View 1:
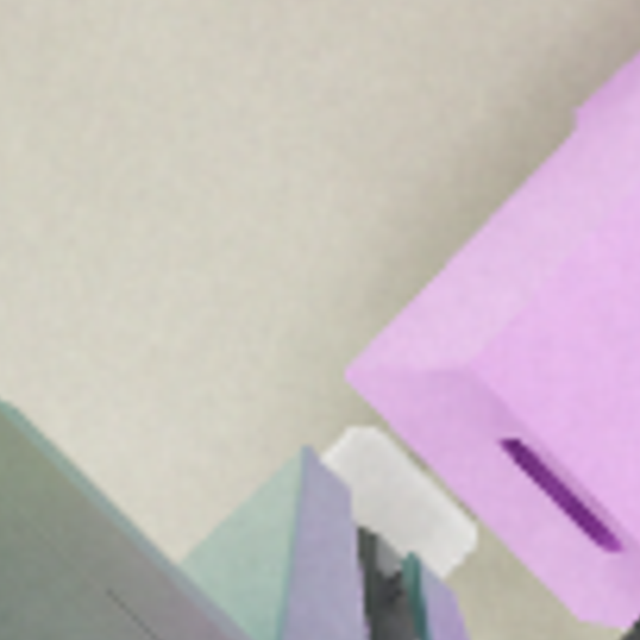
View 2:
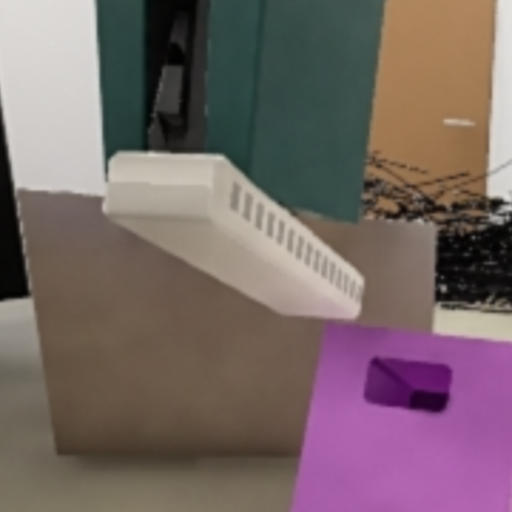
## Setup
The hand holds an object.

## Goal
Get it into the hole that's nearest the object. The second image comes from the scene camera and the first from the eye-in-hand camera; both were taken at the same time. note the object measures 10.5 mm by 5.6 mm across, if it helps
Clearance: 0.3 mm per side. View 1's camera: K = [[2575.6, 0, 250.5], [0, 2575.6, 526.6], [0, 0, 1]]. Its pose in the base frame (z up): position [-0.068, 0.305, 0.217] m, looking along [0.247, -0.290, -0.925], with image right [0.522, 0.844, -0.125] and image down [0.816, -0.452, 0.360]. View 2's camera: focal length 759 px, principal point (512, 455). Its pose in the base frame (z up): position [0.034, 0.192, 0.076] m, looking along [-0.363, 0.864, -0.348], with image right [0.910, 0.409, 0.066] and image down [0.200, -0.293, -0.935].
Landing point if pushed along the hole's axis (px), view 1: (501, 393)
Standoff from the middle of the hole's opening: 8 mm
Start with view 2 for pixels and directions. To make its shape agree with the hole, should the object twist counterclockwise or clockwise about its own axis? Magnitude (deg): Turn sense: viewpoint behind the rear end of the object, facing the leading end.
Clockwise, 1.8°
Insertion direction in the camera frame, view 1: [0.69, -0.72, 0.13]
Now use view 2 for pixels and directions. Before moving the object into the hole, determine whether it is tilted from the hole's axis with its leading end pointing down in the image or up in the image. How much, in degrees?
Up, 4.2°
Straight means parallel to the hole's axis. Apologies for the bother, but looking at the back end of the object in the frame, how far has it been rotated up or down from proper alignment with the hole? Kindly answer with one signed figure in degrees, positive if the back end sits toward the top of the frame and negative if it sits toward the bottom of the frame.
-4.2°
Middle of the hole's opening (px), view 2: (407, 384)
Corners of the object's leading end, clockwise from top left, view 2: (284, 269), (367, 275), (361, 321), (278, 315)
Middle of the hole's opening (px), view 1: (562, 496)
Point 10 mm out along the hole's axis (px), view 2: (382, 364)
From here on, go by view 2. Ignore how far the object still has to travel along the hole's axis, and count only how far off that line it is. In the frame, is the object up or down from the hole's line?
It's up from the line in the frame.
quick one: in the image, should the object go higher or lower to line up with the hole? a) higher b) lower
b
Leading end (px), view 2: (322, 295)
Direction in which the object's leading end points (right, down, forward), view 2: [0.15, 0.06, 0.99]
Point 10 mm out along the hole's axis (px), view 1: (463, 600)
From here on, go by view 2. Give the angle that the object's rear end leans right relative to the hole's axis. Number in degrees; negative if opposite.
-0.1
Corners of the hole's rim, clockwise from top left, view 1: (493, 439), (521, 439), (632, 554), (600, 550)
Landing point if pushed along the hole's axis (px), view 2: (345, 315)
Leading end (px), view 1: (421, 477)
